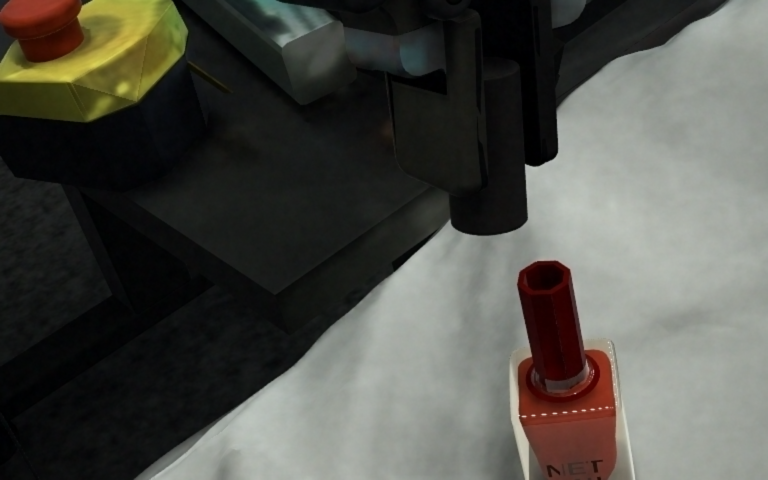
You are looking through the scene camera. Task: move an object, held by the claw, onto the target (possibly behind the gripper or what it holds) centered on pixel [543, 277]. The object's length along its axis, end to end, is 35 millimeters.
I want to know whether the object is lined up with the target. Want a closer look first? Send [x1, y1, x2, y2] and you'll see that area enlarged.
[330, 100, 590, 360]
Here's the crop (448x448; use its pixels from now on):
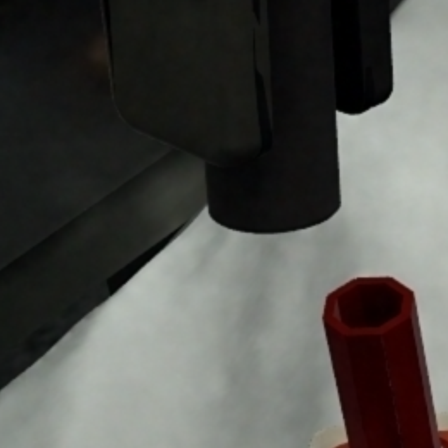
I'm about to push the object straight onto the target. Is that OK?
Not yet. Tilt the object's upper end 7° to the left and 13° toward the viewer, pivoting on its leading end. Shift the object 9.4 mm to the right and 4.3 mm away from the viewer. Then guide it straight on.
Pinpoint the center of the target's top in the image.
[368, 305]
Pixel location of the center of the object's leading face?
[274, 207]
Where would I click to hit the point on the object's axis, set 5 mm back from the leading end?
[271, 171]
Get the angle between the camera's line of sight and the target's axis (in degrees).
50
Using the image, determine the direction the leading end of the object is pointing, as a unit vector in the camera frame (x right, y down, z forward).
[0.10, 0.91, 0.40]
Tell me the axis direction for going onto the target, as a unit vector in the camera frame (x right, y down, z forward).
[0.22, 0.78, 0.59]
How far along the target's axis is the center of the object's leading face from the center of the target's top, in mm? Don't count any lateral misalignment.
22.3 mm
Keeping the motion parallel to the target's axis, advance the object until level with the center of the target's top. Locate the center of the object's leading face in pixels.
[303, 339]
